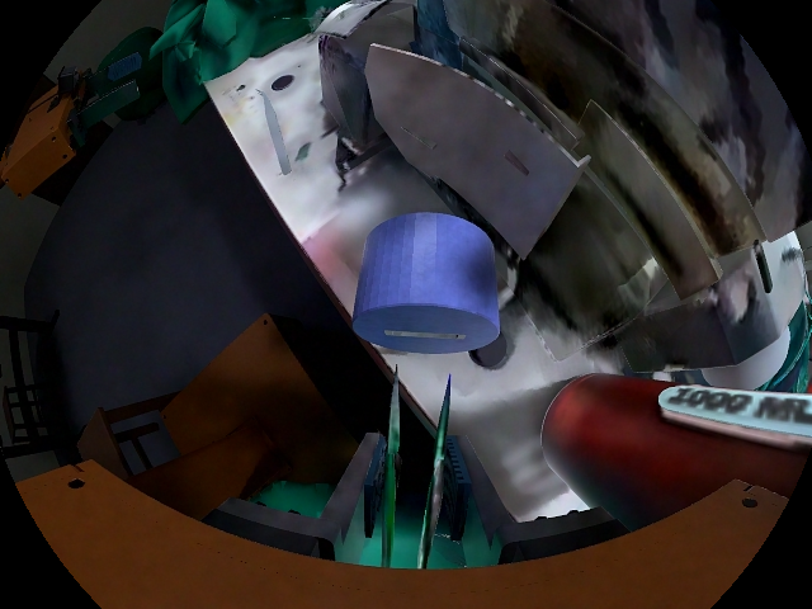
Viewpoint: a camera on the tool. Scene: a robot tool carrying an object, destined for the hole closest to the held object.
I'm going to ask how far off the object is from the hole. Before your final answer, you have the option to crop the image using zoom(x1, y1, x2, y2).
zoom(260, 299, 570, 609)
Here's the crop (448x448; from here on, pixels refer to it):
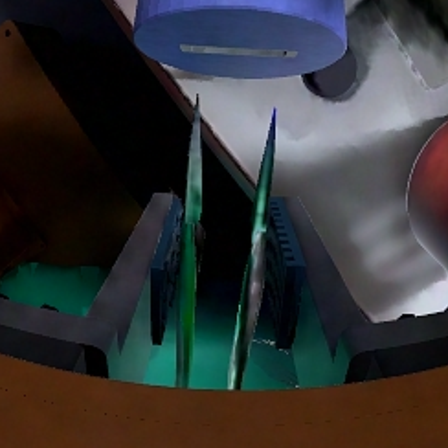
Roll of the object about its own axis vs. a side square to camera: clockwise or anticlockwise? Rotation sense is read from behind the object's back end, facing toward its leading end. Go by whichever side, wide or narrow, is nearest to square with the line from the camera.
Clockwise
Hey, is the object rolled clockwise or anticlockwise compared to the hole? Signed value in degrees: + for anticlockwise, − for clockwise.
-12
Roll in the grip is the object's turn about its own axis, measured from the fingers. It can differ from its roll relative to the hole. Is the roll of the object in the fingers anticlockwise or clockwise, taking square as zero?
Clockwise
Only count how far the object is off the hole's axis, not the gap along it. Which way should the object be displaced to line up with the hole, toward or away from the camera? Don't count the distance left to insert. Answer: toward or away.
toward
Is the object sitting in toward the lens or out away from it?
out
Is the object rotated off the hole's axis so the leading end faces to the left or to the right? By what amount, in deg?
1° right
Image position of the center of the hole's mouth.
[238, 51]
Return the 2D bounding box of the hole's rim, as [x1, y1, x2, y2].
[190, 45, 287, 56]
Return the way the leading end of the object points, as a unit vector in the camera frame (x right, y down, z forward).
[0.09, -0.91, 0.40]
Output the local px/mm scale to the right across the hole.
3.3
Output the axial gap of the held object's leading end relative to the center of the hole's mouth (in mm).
13
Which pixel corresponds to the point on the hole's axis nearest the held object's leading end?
[236, 92]
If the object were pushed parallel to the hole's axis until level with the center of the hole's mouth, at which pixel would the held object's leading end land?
[239, 59]
